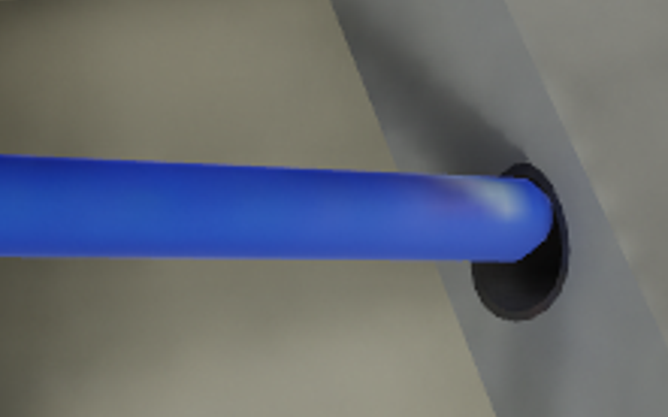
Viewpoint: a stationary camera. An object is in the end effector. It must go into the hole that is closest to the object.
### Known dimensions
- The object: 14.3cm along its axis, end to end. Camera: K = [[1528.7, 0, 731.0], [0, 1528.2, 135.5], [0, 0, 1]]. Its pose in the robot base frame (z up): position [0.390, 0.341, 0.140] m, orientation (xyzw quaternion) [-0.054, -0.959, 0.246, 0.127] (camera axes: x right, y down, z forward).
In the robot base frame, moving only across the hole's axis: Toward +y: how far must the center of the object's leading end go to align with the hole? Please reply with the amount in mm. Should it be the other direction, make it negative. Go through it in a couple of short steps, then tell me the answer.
Move toward the bottom of the picture ≈ 2.0 mm, along [0.00, 0.91, -0.42]
Move away from the viewer ≈ 3.7 mm, along [0.43, -0.38, -0.82]
y: 2.0 × 0.91 + 3.7 × -0.38 = 0.4 mm
Final answer: 0.4
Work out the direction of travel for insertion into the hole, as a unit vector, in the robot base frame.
[-0.90, -0.18, -0.39]
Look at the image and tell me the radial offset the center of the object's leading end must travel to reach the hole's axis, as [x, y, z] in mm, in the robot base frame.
[1.6, 0.4, -3.8]
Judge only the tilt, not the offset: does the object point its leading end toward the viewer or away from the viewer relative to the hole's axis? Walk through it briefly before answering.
If it were straight, the object would be seen about 56° from end-on
It's seen about 60° from end-on
Its tail end leans 60 - 56 = 4° away from the viewer, so its leading end points toward the viewer
Final answer: toward
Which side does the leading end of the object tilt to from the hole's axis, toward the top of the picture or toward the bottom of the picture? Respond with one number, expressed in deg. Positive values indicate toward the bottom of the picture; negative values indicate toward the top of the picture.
4
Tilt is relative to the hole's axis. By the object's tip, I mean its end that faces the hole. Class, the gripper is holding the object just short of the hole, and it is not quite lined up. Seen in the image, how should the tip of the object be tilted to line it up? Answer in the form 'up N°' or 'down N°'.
up 4°
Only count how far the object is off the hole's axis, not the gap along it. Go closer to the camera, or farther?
Farther.
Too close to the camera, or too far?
Too close.
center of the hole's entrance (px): [516, 249]
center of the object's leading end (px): [540, 222]
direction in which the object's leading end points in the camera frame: [0.80, 0.06, 0.60]
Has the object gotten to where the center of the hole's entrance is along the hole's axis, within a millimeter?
yes
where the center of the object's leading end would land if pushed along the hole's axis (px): [541, 222]
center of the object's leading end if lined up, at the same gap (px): [515, 249]
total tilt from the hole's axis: 6°
